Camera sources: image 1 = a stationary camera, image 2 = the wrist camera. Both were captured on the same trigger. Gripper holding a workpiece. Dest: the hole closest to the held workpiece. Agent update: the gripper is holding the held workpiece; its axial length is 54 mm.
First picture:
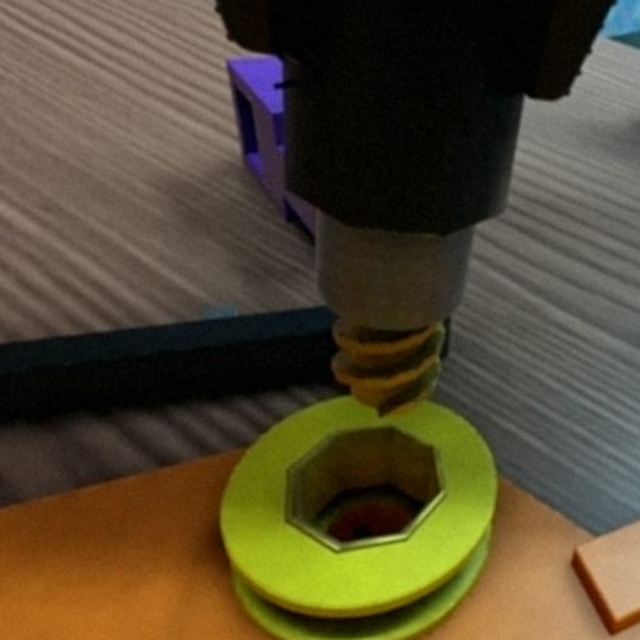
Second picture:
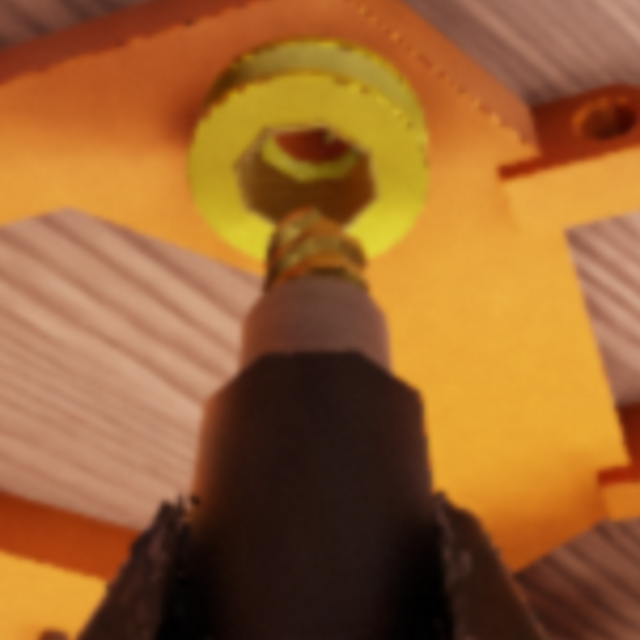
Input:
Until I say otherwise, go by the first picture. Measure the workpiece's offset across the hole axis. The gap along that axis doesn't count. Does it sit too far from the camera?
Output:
Yes.

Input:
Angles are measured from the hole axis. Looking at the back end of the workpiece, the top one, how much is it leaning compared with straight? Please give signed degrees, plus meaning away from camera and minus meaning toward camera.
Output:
+2°

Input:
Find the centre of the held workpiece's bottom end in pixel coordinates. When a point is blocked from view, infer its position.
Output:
(385, 388)

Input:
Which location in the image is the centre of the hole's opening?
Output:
(367, 480)

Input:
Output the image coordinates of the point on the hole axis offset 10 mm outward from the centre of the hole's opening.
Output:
(365, 427)

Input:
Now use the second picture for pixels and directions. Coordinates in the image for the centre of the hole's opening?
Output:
(307, 183)

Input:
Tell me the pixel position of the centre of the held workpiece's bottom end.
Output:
(316, 241)

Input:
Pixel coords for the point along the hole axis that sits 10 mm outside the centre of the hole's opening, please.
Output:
(301, 230)

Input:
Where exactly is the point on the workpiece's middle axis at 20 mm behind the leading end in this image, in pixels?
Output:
(315, 364)

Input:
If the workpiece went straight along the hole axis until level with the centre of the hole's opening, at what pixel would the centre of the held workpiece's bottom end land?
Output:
(322, 170)

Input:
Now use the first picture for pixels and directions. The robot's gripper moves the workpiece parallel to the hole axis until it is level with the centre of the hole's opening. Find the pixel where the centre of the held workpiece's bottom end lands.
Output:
(386, 466)
